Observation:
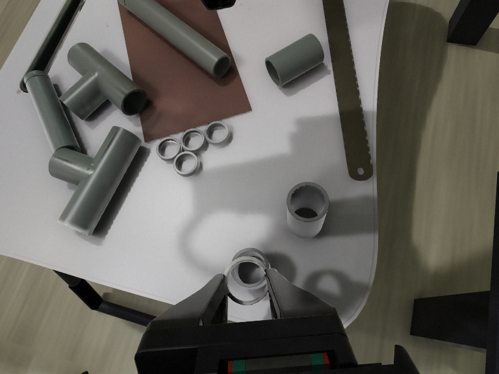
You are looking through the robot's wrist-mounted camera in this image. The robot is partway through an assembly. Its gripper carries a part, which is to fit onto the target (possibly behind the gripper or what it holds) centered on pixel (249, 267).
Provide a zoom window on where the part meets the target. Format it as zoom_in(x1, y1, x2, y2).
zoom_in(200, 210, 330, 340)
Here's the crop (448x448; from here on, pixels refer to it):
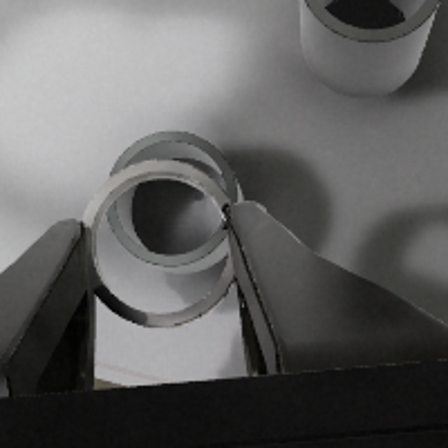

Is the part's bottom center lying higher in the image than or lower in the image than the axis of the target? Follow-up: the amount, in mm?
12 mm lower

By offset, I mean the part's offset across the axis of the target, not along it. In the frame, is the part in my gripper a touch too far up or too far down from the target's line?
down

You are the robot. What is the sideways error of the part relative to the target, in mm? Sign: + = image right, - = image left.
+2 mm
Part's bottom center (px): [162, 245]
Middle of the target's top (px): [170, 197]
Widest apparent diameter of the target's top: 137 px
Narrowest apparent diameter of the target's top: 132 px
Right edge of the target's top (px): [238, 196]
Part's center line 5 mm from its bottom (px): [161, 243]
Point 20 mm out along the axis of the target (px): [158, 183]
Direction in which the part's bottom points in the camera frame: [0.04, 0.34, 0.94]

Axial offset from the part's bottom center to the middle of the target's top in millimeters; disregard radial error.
Can't tell exactly when looking along the axis: about 29 to 54 mm. A look from the side would help.
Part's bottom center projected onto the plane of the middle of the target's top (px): [182, 260]
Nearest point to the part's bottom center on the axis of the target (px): [149, 174]
